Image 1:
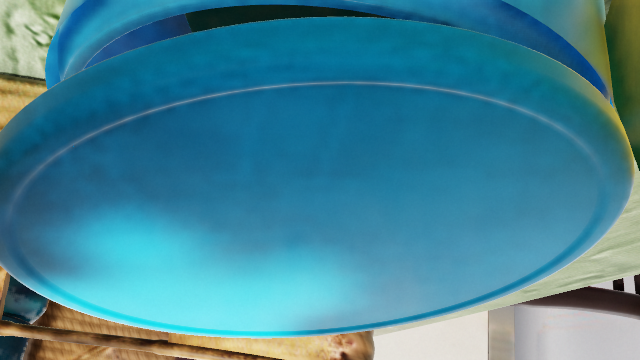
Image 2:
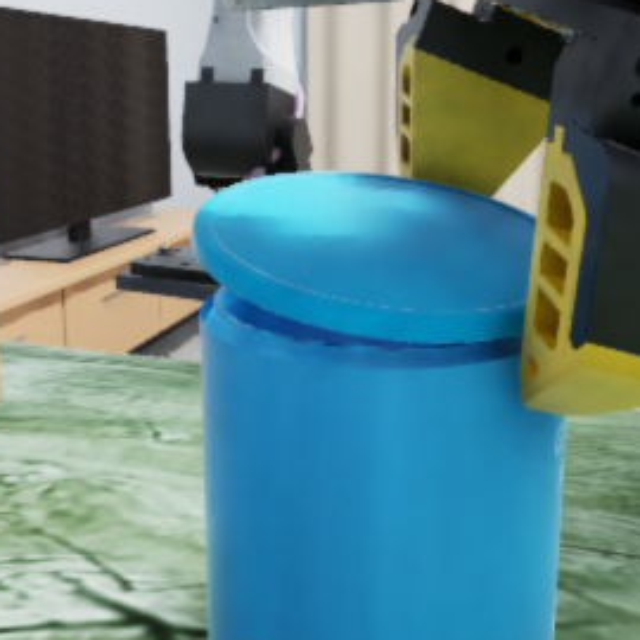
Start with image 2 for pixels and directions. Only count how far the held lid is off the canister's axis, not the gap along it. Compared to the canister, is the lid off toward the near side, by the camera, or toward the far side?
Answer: Toward the far side, 1 mm.
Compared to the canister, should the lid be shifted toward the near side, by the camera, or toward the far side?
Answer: Toward the near side, 1 mm.
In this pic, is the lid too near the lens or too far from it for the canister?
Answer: Too far
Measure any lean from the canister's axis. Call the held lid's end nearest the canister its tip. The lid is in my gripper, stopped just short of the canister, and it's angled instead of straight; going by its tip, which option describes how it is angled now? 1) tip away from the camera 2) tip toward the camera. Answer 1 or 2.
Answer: 1
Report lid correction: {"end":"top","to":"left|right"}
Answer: {"end":"top","to":"left"}
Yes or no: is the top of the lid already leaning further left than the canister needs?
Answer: no
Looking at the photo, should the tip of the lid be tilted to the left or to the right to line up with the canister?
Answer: To the right.
